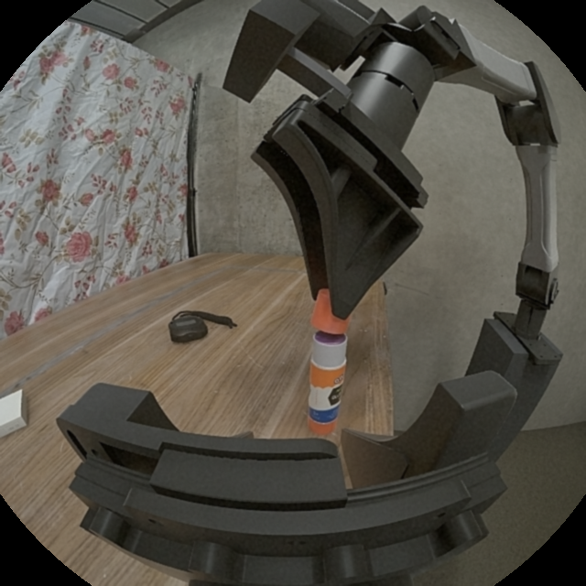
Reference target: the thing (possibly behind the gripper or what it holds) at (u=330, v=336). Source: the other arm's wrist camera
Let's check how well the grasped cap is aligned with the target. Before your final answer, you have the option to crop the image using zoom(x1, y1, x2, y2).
zoom(290, 260, 390, 360)
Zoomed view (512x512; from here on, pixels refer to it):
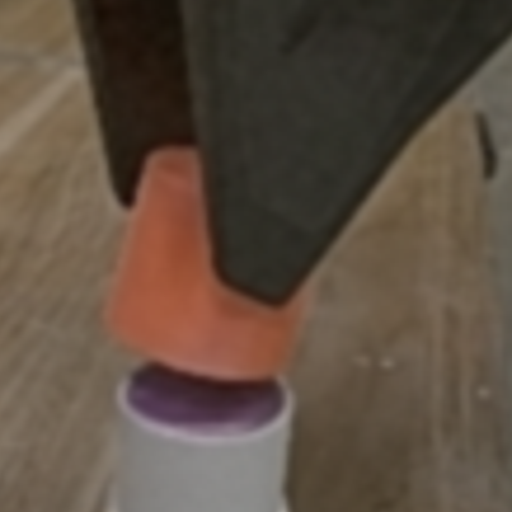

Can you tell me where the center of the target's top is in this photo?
[205, 393]

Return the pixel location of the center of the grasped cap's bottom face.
[196, 338]

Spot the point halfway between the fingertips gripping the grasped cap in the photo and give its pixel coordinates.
[195, 254]

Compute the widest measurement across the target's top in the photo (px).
177 px

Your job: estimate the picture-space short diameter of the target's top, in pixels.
88 px

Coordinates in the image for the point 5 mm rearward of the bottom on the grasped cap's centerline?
[205, 306]

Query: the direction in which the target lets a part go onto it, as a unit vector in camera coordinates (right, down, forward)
[0.00, 0.94, 0.34]

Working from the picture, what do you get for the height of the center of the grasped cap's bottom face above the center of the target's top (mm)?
5 mm

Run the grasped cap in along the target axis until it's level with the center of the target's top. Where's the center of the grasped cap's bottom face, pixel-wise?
[194, 366]

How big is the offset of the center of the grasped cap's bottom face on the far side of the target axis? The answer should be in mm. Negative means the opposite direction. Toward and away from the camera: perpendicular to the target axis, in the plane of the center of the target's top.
7

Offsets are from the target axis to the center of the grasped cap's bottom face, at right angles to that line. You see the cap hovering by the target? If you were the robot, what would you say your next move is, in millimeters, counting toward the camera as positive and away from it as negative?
+7 mm

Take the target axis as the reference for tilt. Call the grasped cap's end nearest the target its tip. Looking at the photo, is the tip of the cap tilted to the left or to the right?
To the left.

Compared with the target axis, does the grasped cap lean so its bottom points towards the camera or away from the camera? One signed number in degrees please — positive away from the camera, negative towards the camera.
-6

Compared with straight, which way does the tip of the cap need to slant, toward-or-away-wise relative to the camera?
Away from the camera
